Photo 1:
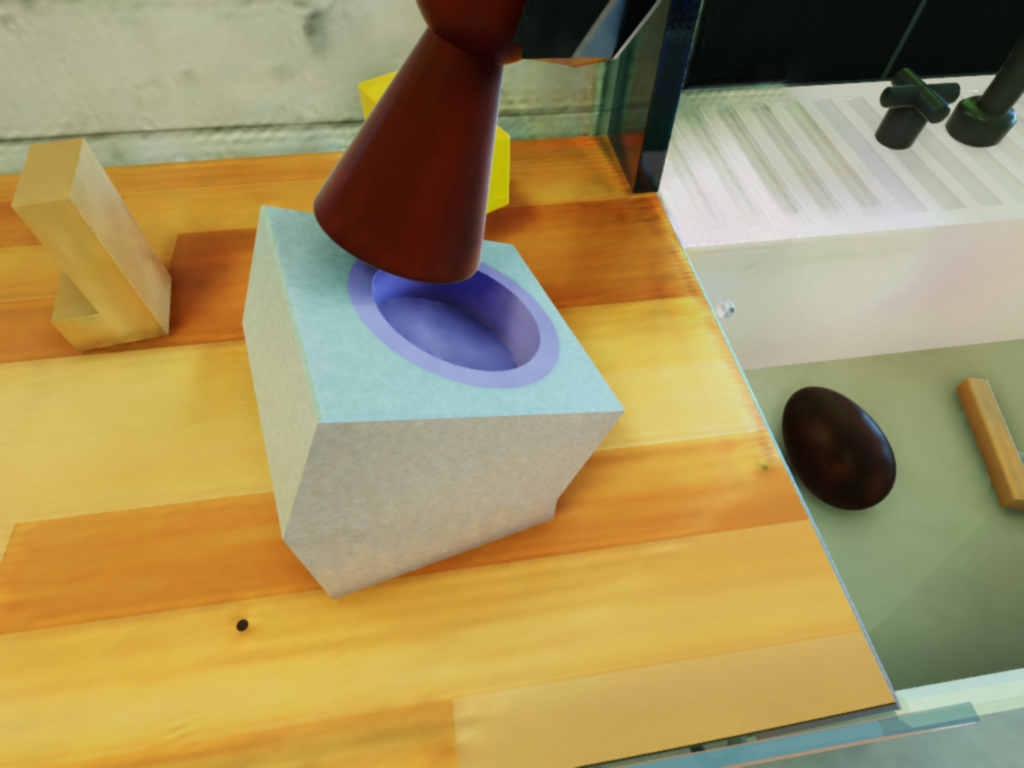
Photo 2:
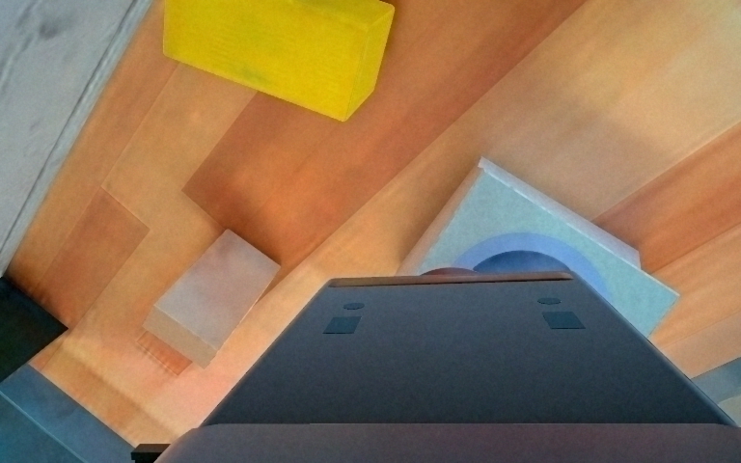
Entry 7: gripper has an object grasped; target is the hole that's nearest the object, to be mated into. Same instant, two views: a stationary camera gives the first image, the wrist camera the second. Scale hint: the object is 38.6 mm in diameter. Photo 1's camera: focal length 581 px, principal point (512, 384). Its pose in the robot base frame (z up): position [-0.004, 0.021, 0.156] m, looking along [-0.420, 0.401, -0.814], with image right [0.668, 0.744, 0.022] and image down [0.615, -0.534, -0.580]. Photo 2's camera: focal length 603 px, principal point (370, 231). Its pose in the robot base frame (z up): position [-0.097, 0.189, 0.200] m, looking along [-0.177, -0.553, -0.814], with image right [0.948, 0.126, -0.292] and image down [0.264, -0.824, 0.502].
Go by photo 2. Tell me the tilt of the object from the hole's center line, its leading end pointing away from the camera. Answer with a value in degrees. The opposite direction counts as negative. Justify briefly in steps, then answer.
If it were straight, the object would be seen about 16° from end-on
It's seen about 14° from end-on
Its rear end leans 16 - 14 = 2° closer to the camera, so its leading end points farther from the camera
Answer: 2
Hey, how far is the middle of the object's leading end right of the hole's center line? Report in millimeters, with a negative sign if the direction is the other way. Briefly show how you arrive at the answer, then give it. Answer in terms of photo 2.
Leading end at (452, 333), hole at (520, 319)
Gap along the axis ≈ 7.9 mm
Pushed straight in, it lands at (452, 326)
Its miss has a component of 68.0 px left
Scale that way ≈ 3.43 px/mm
Offset = 68.0 / 3.43 = 19.8 mm
Answer: -19.8
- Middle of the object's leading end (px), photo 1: (399, 235)
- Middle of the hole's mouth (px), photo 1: (460, 308)
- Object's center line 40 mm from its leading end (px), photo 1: (464, 53)
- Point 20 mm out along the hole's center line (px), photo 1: (492, 235)
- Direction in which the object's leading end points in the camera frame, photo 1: [-0.41, 0.72, 0.56]
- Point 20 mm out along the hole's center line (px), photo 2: (529, 340)
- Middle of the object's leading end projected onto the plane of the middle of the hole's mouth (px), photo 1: (390, 263)
